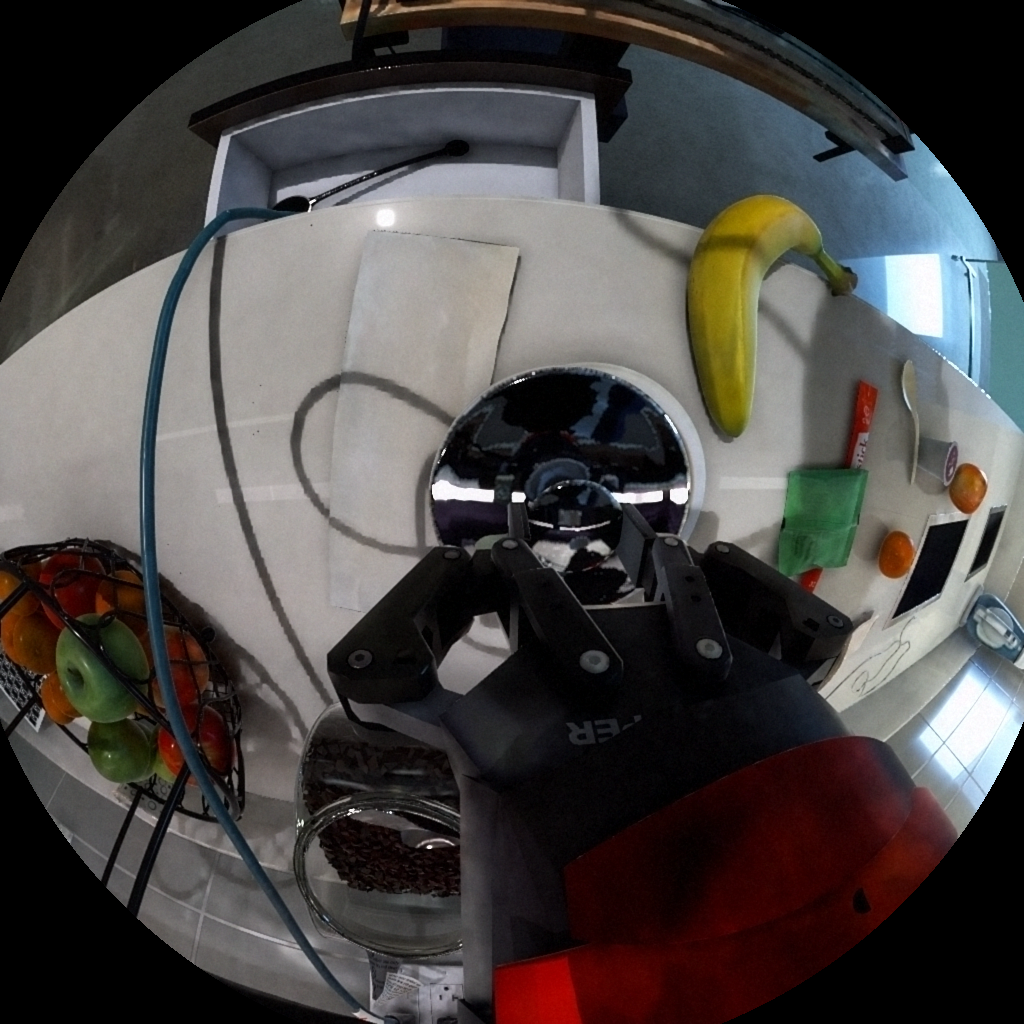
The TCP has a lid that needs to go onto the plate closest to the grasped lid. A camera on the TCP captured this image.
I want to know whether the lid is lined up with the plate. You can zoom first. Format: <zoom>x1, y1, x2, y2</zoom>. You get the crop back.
<zoom>220, 220, 780, 780</zoom>
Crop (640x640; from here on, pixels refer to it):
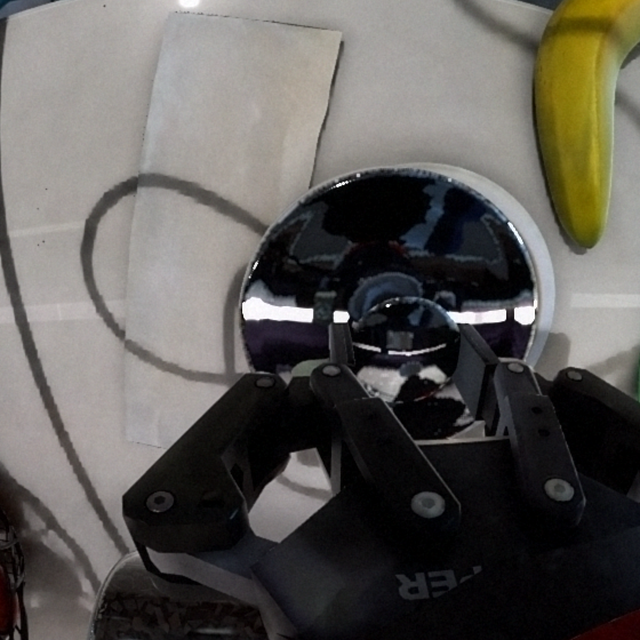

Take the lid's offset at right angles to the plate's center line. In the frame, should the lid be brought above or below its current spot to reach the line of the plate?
Below

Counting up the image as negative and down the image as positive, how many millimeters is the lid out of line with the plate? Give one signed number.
-8.4 mm

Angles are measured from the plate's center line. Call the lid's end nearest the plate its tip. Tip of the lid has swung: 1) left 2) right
2

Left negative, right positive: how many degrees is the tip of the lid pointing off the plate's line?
4.9°

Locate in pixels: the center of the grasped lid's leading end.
[389, 313]

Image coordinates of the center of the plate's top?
[424, 324]

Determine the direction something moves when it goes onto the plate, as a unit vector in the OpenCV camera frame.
[-0.11, -0.38, 0.92]

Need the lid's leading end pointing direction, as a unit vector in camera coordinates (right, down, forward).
[-0.02, -0.39, 0.92]

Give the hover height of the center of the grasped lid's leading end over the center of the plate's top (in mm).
6.1

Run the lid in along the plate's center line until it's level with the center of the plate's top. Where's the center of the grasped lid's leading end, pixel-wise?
[386, 308]

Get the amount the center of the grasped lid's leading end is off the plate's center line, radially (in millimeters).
21.0

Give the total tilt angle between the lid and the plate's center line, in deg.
4.9
